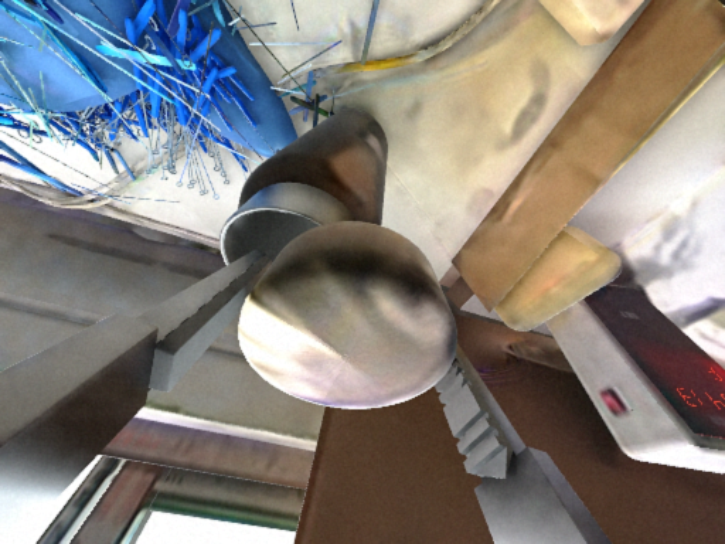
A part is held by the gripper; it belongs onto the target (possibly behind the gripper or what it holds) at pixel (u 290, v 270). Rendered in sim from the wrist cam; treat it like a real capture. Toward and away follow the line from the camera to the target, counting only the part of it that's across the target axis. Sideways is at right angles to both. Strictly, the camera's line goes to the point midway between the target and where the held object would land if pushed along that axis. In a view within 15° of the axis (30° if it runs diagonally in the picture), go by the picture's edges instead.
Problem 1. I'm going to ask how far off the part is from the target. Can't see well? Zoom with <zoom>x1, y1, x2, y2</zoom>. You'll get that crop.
<zoom>170, 100, 590, 520</zoom>
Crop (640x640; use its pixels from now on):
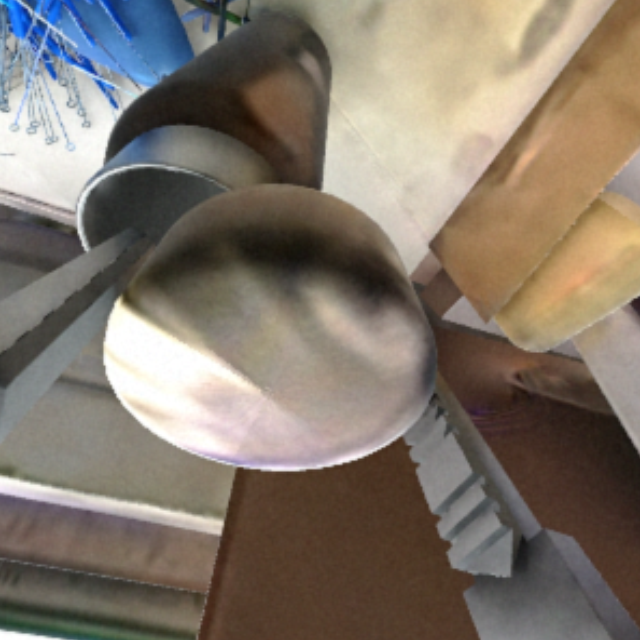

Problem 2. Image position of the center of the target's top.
(183, 259)

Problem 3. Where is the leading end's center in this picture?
(278, 304)

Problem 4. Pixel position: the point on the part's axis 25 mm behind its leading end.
(270, 383)

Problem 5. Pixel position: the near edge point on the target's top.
(199, 168)

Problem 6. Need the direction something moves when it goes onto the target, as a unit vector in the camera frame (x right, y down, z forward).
[0.11, -0.67, 0.73]

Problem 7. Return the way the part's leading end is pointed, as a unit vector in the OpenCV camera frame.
[0.04, -0.54, 0.84]

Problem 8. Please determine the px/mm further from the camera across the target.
2.4

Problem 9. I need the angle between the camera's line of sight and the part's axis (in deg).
41°

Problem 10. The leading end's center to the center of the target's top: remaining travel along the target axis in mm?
7 mm

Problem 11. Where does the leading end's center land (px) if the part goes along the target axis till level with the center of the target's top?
(282, 285)

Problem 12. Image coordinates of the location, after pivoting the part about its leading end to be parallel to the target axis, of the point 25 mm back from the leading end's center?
(262, 393)

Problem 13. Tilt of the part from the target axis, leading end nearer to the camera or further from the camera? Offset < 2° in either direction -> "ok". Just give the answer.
Further

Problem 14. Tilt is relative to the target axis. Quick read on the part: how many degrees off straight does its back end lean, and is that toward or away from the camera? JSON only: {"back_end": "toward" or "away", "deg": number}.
{"back_end": "toward", "deg": 10}

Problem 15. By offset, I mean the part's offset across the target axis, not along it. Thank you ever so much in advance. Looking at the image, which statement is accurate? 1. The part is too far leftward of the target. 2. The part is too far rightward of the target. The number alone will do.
2

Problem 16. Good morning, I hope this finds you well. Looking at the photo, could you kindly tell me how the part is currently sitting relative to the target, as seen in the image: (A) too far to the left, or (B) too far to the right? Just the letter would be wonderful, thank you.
B
